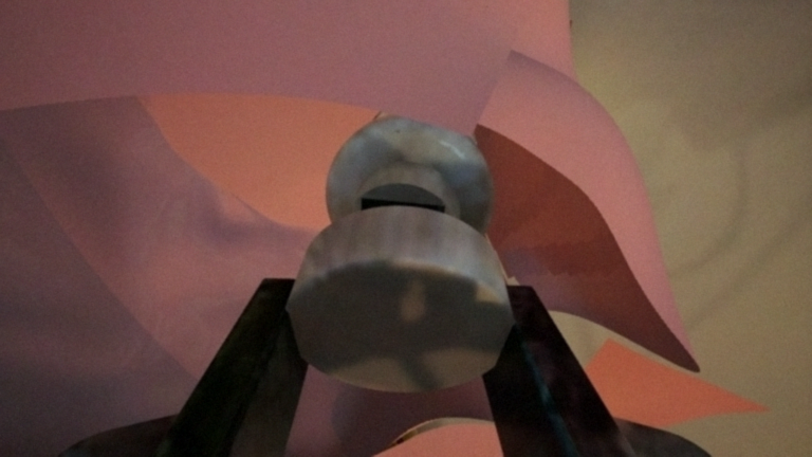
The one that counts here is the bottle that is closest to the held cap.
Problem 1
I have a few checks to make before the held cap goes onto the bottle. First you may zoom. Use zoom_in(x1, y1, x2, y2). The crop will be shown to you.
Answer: zoom_in(200, 90, 540, 430)
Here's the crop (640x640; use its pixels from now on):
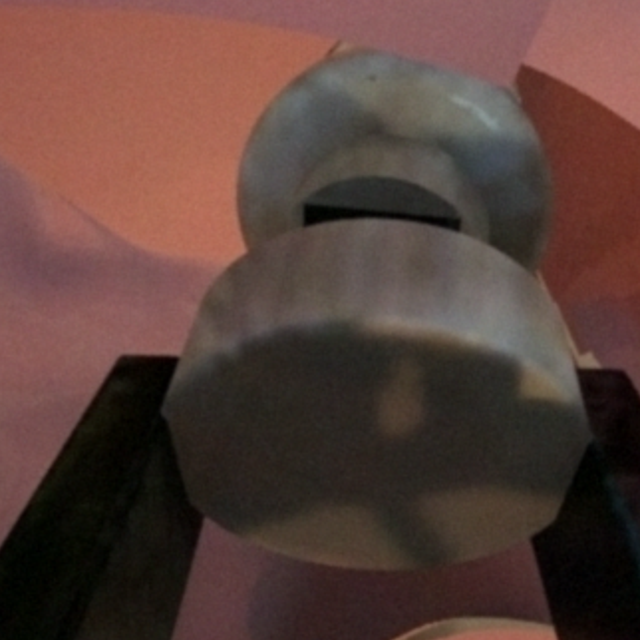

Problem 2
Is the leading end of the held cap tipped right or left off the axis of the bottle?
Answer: Left

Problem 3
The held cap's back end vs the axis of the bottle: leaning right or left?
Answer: Right

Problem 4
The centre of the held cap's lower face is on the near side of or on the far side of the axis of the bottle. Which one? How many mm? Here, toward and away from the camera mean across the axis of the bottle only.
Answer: Near side, 2 mm

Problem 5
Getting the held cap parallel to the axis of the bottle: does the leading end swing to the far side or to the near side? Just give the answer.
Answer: Far side

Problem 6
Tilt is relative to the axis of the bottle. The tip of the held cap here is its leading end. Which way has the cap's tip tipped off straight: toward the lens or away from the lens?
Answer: Toward the lens, by 13°.
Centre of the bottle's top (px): (377, 281)
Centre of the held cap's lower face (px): (379, 368)
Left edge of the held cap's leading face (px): (192, 347)
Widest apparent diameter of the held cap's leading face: 376 px
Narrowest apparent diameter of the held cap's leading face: 252 px
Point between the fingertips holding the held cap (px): (370, 435)
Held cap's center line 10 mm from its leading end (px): (374, 451)
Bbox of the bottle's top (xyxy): [269, 177, 488, 372]
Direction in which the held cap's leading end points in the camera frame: [0.03, -0.64, 0.77]
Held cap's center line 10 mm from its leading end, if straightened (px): (369, 433)
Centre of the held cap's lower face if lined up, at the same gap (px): (357, 383)
